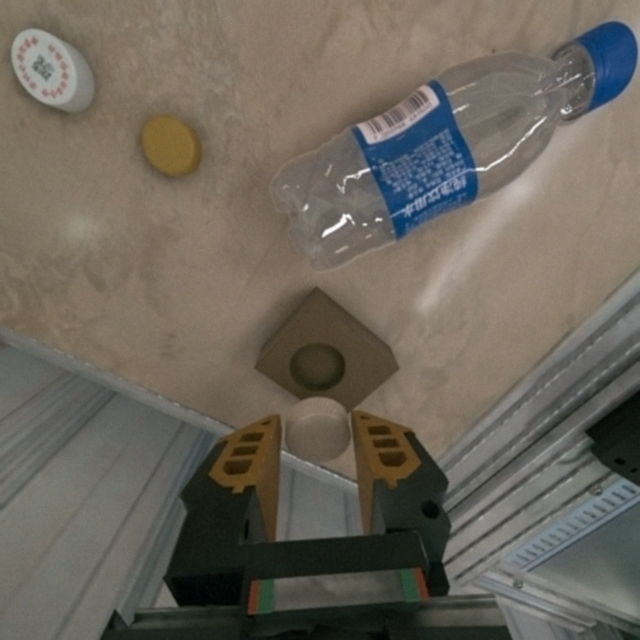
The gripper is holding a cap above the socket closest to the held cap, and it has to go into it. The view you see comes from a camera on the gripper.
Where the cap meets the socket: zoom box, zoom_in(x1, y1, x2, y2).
zoom_in(220, 290, 390, 460)
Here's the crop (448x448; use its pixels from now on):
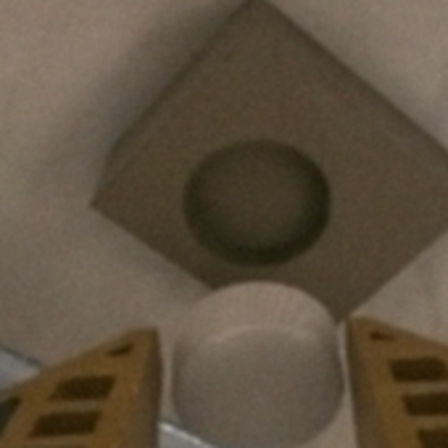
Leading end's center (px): [255, 348]
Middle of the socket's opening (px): [257, 205]
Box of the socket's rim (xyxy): [182, 140, 331, 266]
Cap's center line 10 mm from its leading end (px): [258, 383]
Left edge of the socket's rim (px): [182, 204]
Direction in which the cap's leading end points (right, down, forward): [-0.06, -0.41, 0.91]
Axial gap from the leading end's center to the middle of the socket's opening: 3.14 cm
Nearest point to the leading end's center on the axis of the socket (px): [255, 289]
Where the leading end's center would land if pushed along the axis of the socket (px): [257, 259]
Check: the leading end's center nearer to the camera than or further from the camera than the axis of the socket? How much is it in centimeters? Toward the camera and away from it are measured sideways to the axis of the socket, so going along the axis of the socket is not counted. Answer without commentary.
Further, 1.60 cm
